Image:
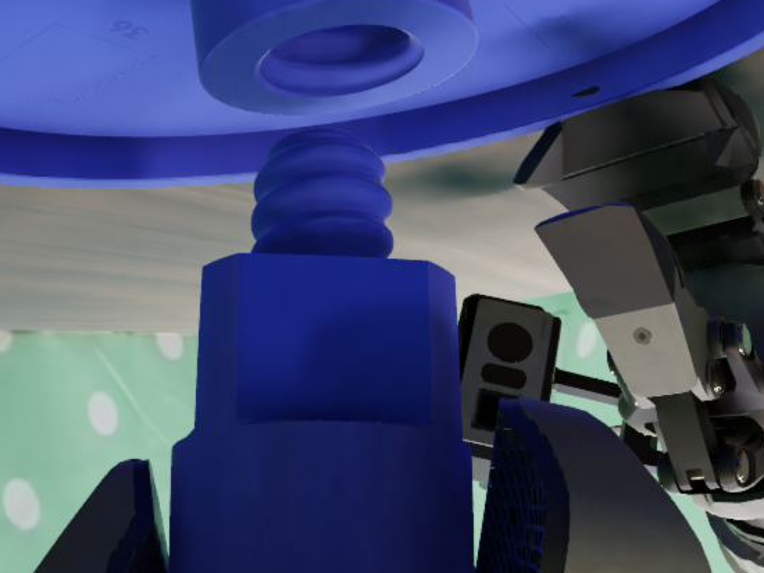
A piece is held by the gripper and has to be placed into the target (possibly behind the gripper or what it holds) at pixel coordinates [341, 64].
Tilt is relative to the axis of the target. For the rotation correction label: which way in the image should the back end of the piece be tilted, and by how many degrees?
Right, 7°

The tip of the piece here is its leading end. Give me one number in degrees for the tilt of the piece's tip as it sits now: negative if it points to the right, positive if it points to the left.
-7°

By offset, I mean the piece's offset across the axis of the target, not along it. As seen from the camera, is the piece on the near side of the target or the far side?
far

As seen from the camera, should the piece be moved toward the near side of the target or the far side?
near

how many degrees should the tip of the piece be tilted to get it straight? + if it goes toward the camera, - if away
+12°

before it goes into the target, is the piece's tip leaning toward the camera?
no

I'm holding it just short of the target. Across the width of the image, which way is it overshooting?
To the left.

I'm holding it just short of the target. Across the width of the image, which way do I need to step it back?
To the right.

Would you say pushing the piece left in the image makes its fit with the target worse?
Yes
